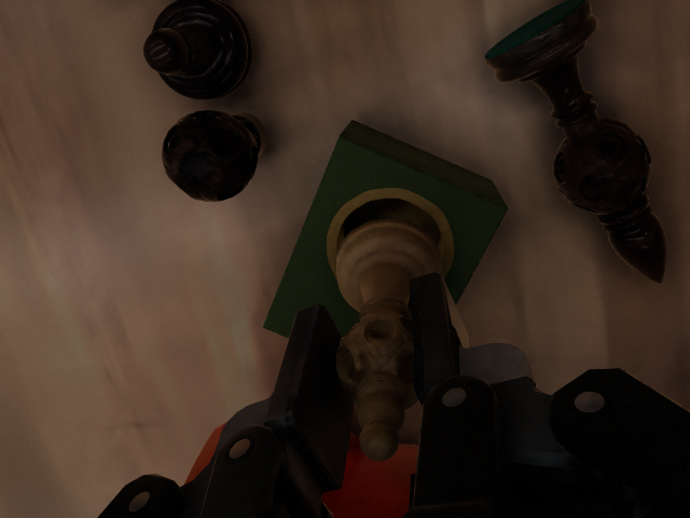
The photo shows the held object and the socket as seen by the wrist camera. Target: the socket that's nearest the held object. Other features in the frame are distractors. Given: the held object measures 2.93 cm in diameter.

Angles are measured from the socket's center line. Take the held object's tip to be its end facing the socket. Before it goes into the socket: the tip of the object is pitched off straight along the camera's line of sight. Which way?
Toward the lens
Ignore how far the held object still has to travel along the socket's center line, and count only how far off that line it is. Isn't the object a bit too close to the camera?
No
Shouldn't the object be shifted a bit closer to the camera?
Yes
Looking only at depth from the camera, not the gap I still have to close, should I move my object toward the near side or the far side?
Toward the near side.
